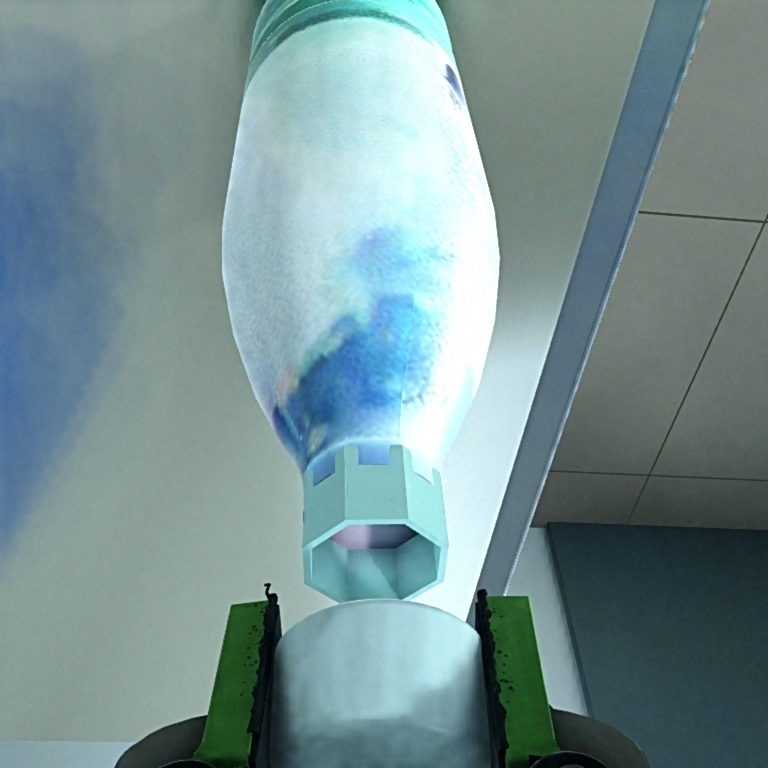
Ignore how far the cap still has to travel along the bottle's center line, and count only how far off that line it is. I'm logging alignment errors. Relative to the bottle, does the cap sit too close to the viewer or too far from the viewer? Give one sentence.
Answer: It sits too close to the viewer.
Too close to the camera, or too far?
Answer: Too close.
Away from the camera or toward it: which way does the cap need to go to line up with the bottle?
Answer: away
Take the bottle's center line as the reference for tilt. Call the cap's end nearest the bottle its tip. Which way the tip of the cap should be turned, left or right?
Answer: It should be turned to the left.
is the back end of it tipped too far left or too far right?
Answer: left
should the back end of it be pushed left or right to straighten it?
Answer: right
